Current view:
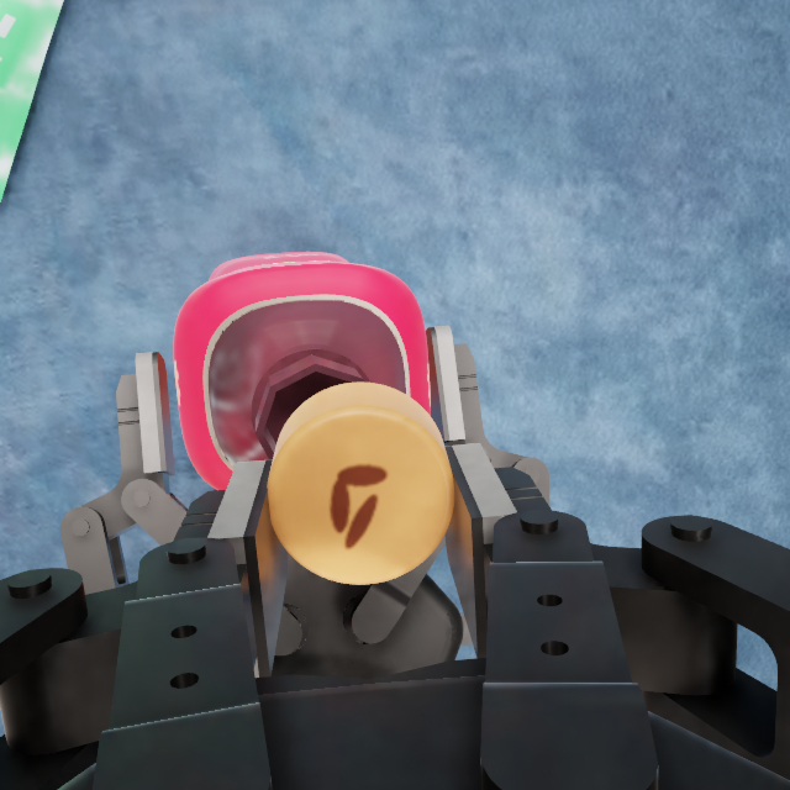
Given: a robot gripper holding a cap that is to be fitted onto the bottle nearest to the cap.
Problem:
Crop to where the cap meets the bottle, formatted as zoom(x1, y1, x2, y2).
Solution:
zoom(240, 320, 560, 640)
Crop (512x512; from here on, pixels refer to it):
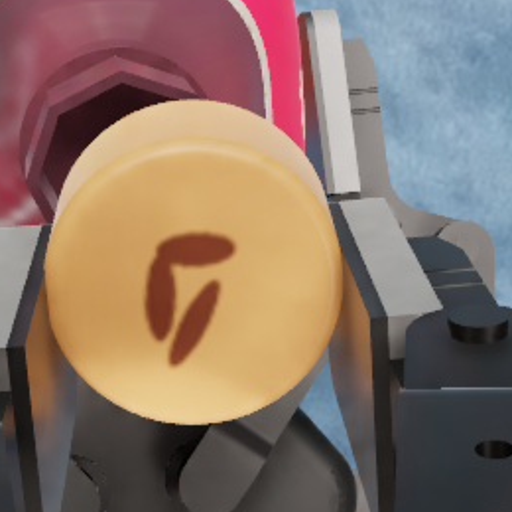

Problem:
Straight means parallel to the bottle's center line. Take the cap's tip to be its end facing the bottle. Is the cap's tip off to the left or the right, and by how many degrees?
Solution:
The right, 6°

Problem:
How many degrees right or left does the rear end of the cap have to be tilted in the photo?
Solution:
6° right.

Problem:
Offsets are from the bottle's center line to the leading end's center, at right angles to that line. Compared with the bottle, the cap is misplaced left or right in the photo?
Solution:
Right

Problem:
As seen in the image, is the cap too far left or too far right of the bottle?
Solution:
Too far right

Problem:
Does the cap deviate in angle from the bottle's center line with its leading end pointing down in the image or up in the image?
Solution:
Up

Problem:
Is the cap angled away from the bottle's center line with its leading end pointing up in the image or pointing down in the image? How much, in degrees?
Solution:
Up, 3°

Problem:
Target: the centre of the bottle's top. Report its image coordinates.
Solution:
(129, 172)

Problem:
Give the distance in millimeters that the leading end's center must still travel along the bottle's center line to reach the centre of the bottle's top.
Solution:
Hard to tell when looking along the axis: roughly 8 to 27 mm. A look from the side would help.

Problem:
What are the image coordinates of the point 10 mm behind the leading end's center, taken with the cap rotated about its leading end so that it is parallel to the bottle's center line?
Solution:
(203, 257)

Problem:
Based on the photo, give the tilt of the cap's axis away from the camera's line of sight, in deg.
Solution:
17°

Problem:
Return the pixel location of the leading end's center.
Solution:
(193, 234)

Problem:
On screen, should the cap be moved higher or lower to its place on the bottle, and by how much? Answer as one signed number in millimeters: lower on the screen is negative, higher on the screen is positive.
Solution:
+3.2 mm

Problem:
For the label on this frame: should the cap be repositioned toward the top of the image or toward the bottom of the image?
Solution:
Top

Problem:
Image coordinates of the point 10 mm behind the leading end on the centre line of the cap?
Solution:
(193, 262)

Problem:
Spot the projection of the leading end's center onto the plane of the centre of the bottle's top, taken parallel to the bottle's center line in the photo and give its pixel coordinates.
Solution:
(176, 196)

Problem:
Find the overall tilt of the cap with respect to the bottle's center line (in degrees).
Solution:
7°
